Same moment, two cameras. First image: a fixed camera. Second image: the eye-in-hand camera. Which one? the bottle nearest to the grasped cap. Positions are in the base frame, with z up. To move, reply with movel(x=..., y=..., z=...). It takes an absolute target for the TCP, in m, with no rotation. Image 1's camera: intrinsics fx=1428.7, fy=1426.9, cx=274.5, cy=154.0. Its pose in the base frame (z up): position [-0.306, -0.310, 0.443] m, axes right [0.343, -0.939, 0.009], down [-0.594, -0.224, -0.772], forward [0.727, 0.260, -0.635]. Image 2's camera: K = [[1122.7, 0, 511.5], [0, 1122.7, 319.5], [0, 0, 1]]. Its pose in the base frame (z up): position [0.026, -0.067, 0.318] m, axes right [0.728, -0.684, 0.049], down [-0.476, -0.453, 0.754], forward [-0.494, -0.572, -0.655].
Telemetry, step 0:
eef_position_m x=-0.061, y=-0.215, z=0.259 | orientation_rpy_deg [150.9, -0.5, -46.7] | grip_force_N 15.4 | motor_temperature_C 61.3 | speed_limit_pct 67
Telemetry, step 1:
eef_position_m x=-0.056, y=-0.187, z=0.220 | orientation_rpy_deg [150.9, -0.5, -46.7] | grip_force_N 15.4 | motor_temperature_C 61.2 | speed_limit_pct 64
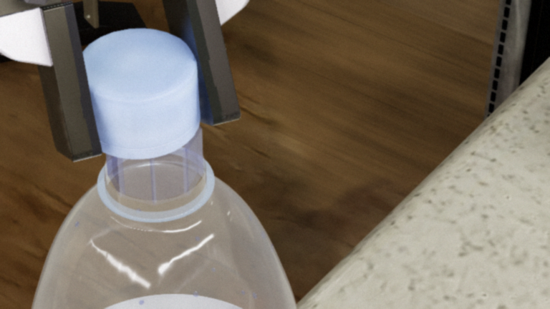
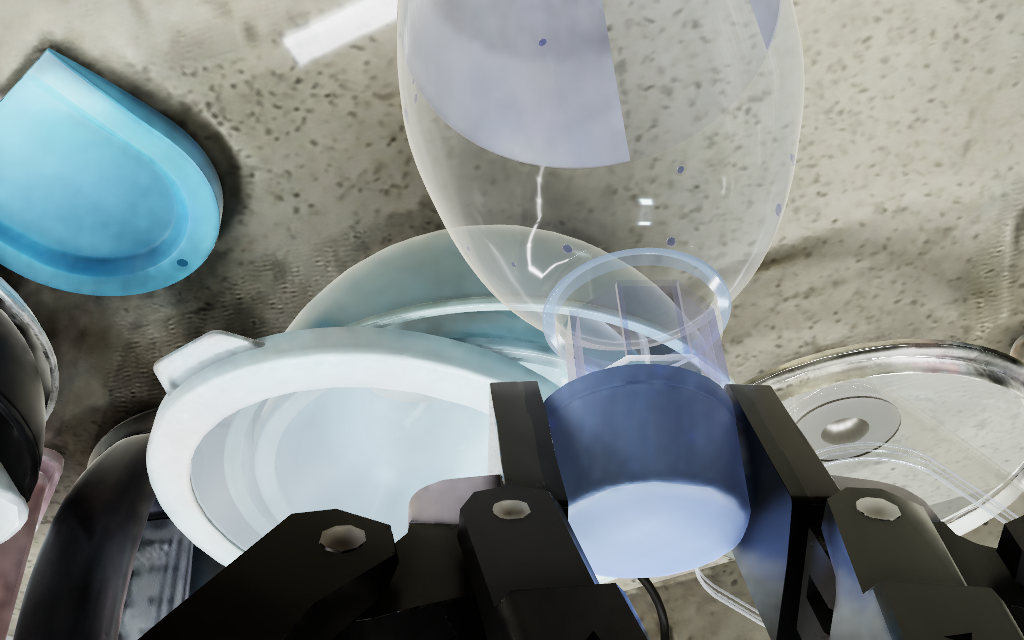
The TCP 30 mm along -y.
movel(x=-0.056, y=-0.217, z=0.220)

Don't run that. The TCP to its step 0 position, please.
movel(x=-0.061, y=-0.215, z=0.259)

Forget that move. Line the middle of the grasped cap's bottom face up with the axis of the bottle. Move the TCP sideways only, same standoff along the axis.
movel(x=-0.054, y=-0.189, z=0.220)
